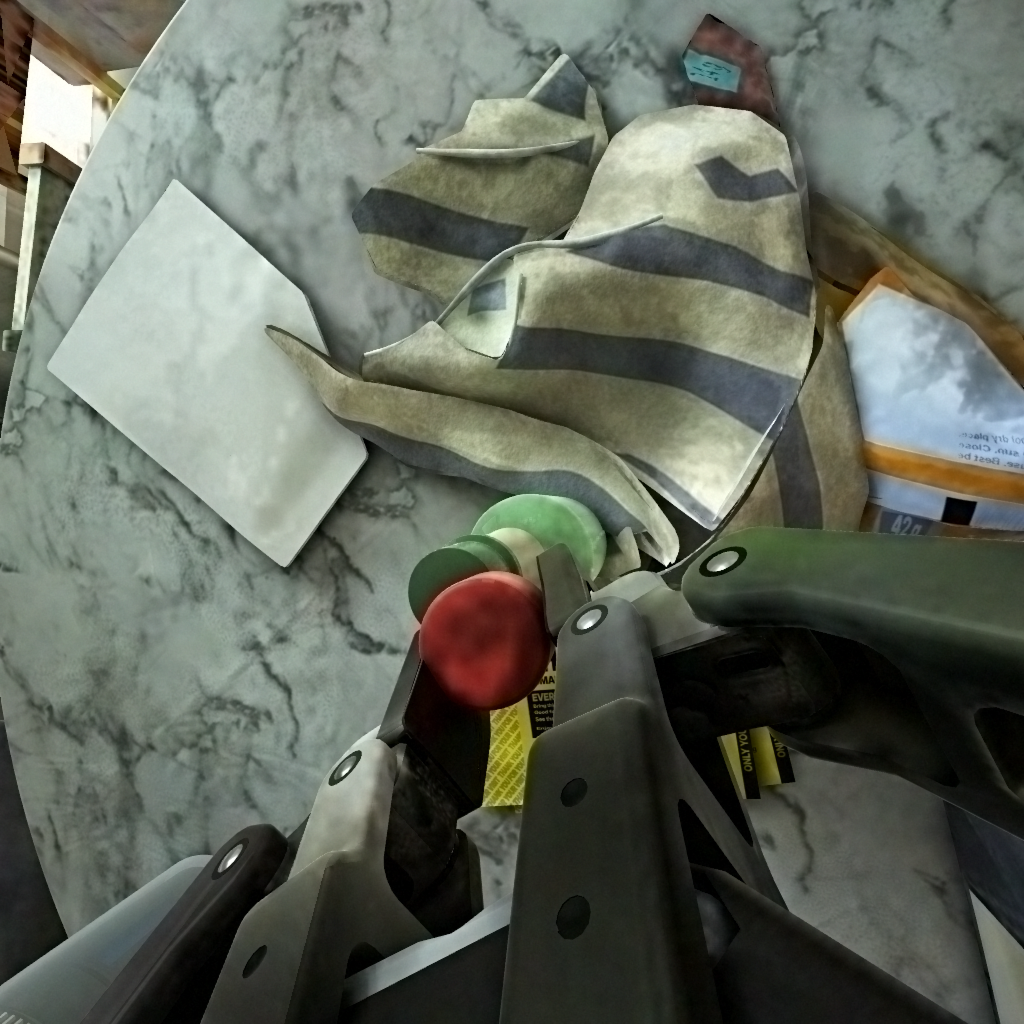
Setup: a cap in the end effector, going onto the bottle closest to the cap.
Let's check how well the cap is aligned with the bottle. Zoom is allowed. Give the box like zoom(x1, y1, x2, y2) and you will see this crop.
zoom(410, 440, 730, 760)
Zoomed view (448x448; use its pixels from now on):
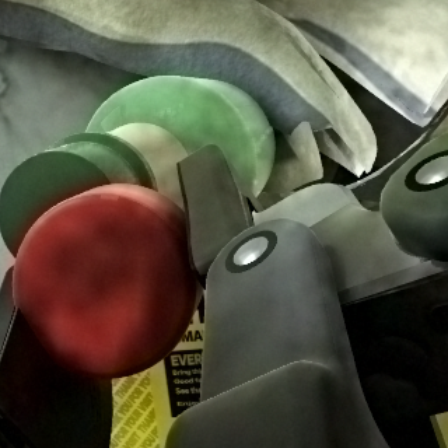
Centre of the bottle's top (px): (57,215)
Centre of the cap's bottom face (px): (121,266)
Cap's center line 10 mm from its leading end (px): (106,283)
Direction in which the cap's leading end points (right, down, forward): [0.19, 0.00, 0.98]
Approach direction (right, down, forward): [0.19, 0.00, 0.98]
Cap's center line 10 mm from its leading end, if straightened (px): (106,283)
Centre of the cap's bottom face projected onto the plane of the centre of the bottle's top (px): (126,262)
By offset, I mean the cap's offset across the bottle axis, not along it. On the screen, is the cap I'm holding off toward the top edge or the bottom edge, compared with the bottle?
bottom
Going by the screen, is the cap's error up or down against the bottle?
The error is down on the screen.
